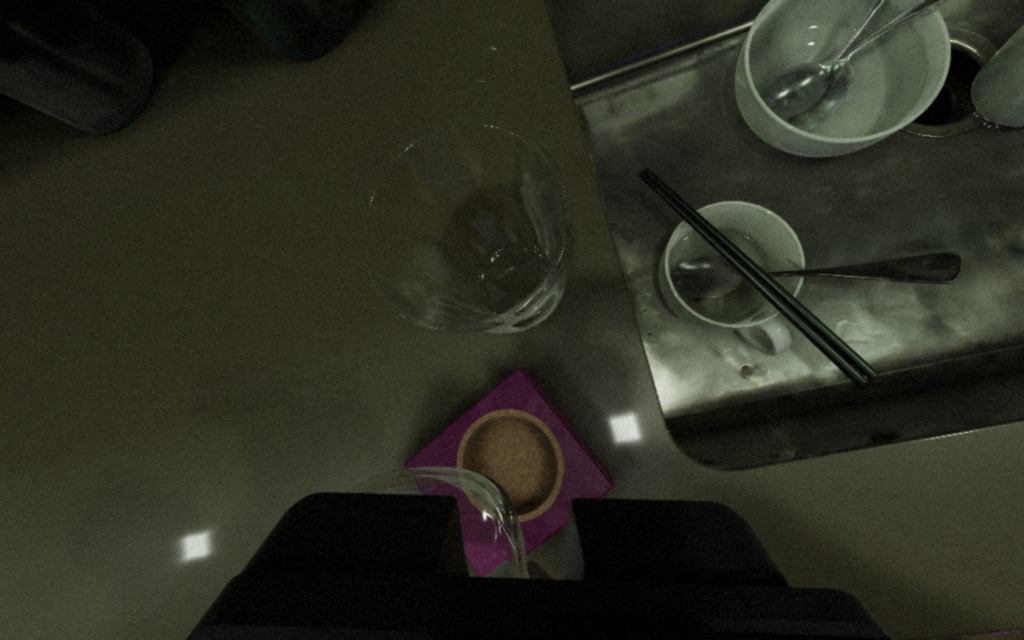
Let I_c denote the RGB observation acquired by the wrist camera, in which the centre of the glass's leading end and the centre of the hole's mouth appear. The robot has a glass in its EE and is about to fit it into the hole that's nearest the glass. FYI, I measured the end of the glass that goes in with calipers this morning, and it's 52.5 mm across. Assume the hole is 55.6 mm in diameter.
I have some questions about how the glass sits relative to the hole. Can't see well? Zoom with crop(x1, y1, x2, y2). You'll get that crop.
crop(360, 300, 690, 630)
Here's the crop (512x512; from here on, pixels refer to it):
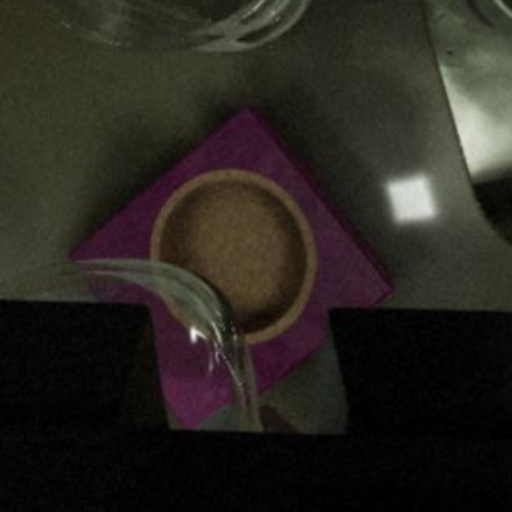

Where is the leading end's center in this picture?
x=171, y=340

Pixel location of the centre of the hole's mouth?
x=230, y=256

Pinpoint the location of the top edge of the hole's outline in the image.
x=230, y=178

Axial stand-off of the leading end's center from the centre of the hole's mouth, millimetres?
32.9 mm

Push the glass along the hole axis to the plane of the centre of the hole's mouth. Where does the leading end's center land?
x=199, y=309

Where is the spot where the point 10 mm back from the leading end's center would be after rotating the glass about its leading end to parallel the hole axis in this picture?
x=161, y=352

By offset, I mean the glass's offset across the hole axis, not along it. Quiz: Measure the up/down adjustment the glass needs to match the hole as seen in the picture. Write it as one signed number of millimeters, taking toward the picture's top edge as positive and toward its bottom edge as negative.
+19.5 mm

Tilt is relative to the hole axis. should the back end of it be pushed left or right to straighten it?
left

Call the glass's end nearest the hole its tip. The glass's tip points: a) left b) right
a

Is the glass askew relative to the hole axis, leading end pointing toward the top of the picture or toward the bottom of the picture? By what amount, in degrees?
down, 1.7°

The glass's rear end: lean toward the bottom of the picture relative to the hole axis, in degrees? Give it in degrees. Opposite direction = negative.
-1.7
